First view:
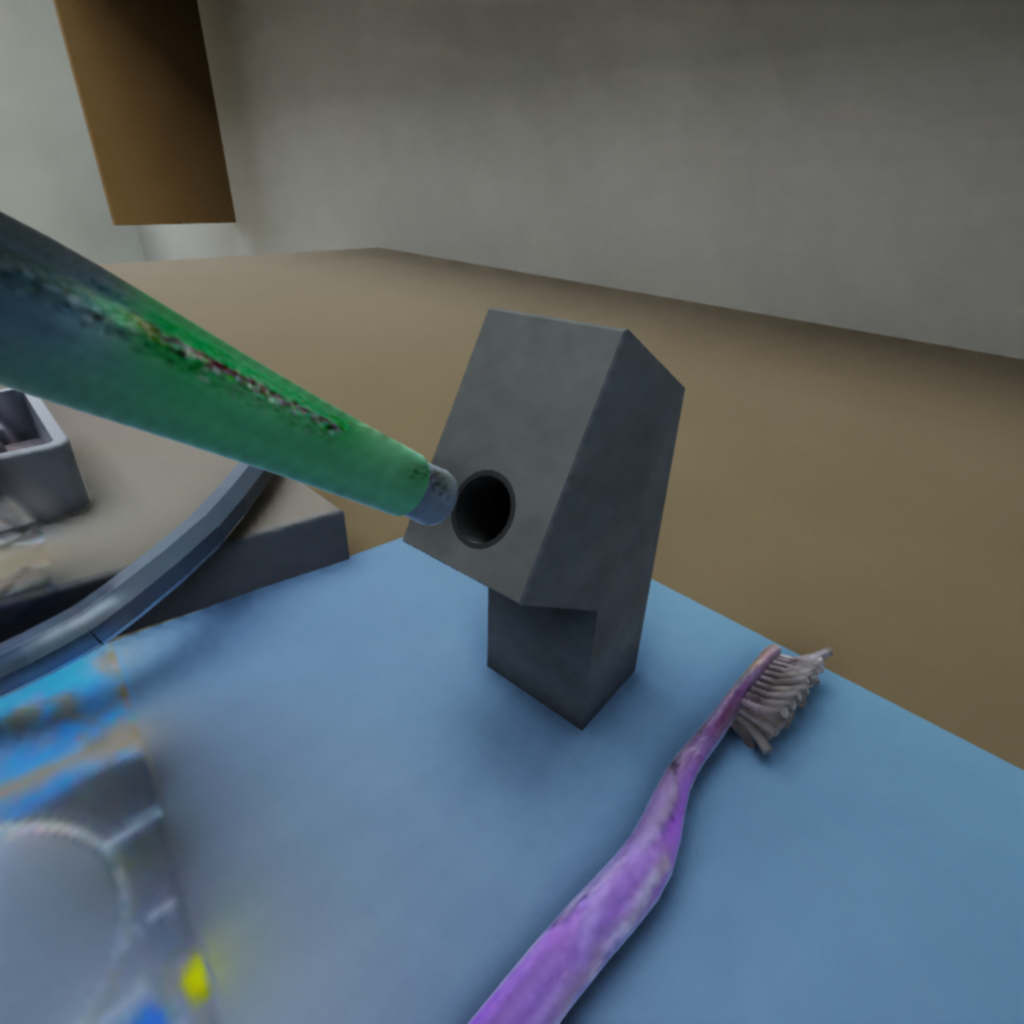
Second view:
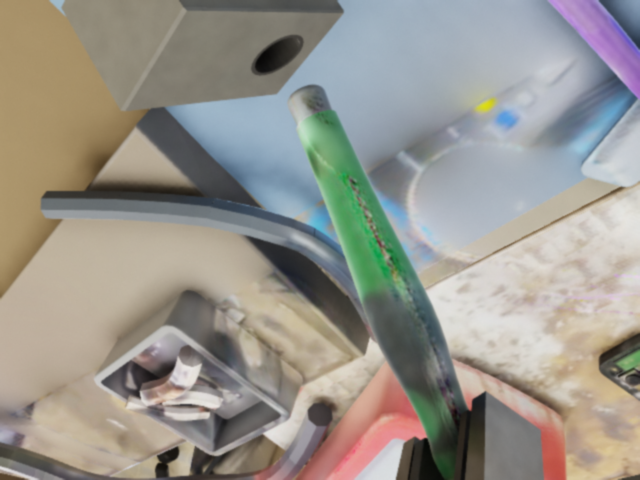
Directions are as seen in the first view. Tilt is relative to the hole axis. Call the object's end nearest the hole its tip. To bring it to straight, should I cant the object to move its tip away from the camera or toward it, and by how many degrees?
Tip away from the camera, 6°
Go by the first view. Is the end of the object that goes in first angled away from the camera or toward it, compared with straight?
toward
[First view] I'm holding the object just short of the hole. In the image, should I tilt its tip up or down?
Up
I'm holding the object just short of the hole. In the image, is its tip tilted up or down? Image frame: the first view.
Down
